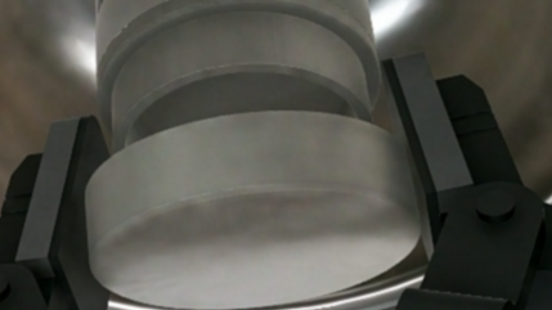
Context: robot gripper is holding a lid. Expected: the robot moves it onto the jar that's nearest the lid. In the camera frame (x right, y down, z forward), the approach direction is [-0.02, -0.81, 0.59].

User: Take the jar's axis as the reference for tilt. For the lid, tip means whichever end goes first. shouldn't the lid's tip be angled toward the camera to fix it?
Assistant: no
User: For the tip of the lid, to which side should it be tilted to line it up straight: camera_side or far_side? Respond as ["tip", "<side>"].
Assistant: ["tip", "far_side"]
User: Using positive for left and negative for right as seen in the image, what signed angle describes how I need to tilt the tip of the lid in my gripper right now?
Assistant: -1.6°
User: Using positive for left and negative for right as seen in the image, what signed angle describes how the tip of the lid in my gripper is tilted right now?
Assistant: 1.6°
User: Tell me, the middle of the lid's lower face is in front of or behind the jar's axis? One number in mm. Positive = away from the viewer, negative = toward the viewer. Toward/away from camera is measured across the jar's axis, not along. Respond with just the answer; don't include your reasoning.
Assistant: -3
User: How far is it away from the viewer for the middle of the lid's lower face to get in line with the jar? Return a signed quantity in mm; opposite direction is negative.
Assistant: 3
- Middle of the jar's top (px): [242, 150]
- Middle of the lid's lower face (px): [245, 184]
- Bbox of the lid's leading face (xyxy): [84, 110, 408, 244]
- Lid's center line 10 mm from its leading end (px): [252, 243]
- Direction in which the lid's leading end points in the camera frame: [-0.07, -0.91, 0.41]
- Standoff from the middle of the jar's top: 9 mm
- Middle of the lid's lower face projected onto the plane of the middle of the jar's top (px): [241, 139]
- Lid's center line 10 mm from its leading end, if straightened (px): [250, 237]
